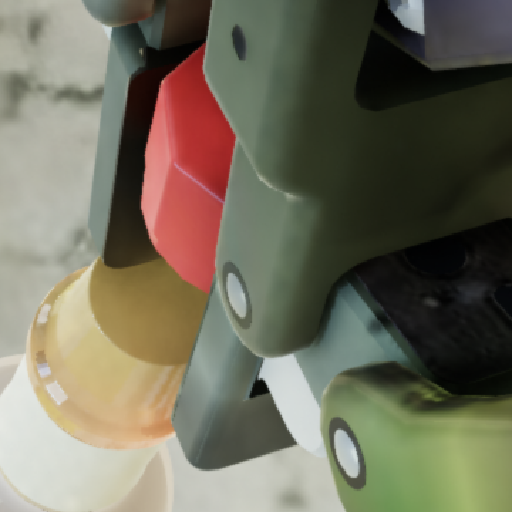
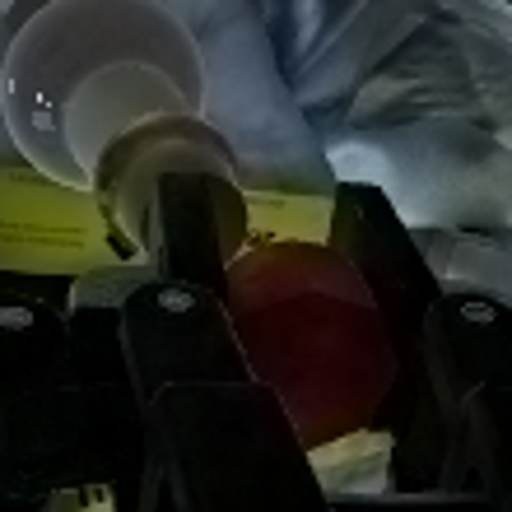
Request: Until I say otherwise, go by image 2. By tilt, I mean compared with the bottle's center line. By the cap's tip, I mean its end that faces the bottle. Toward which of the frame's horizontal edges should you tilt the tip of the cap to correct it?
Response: Toward the bottom edge
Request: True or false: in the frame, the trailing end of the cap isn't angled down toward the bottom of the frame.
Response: False
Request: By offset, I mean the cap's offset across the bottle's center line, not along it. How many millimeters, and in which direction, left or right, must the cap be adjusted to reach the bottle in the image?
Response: 4.5 mm, left
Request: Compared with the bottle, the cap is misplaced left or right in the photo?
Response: Right
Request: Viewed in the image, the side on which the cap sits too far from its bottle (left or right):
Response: Right
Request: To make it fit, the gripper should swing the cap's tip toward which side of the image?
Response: Left
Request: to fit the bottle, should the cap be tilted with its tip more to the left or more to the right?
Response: left
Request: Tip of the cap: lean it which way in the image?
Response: Left
